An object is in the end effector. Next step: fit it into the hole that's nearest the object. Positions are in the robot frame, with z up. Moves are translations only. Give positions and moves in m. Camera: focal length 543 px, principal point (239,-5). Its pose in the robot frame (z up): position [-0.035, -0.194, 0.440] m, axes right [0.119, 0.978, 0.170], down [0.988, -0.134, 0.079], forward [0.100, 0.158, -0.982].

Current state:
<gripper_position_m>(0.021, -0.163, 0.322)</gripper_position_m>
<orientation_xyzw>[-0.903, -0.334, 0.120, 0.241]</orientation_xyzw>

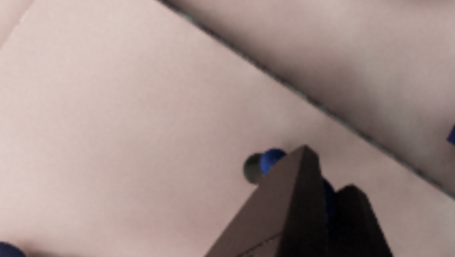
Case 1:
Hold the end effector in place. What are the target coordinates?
(0.021, -0.163, 0.322)
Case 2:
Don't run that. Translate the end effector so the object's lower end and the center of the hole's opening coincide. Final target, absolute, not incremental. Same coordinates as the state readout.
(0.023, -0.167, 0.320)
